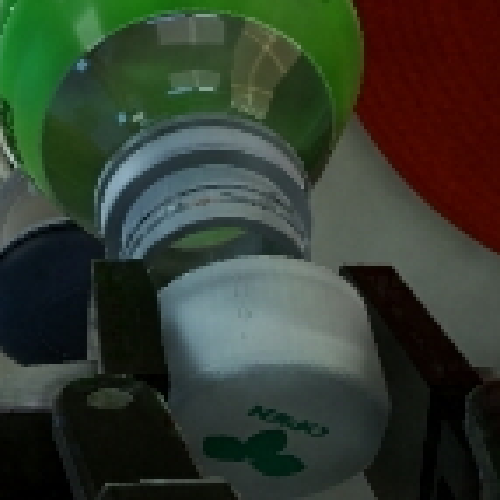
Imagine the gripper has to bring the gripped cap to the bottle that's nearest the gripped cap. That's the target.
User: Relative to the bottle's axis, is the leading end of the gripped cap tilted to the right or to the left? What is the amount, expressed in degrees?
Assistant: 2° right
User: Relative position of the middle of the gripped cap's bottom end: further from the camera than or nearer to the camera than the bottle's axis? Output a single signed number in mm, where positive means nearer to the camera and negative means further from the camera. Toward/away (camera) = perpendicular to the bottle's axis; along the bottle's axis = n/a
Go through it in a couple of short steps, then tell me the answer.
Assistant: Leading end at [249, 329], bottle at [219, 288]
Gap along the axis ≈ 12.5 mm
Pushed straight on, it lands at [235, 267]
Its miss has a component of 17.4 px nearer to the camera
Scale that way ≈ 5.48 px/mm
Offset = 17.4 / 5.48 = 3.2 mm
Answer: +3.2
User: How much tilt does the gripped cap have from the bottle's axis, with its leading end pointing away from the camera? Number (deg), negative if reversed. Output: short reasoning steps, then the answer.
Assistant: If it were straight, the gripped cap would be seen about 43° from end-on
It's seen about 51° from end-on
Its rear end leans 51 - 43 = 8° further from the camera, so its leading end points nearer to the camera
Answer: -8
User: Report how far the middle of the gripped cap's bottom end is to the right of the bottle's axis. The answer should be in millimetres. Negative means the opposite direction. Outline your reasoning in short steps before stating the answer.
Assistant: Leading end at [249, 329], bottle at [219, 288]
Gap along the axis ≈ 12.5 mm
Pushed straight on, it lands at [235, 267]
Its miss has a component of 19.8 px to the right
Scale that way ≈ 7.31 px/mm
Offset = 19.8 / 7.31 = 2.7 mm
Answer: +2.7
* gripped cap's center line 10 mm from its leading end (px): [260, 391]
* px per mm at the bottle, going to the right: 7.2
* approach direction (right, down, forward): [0.02, -0.57, 0.82]
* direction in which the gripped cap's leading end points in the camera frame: [0.02, -0.68, 0.73]
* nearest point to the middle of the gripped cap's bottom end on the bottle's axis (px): [232, 350]
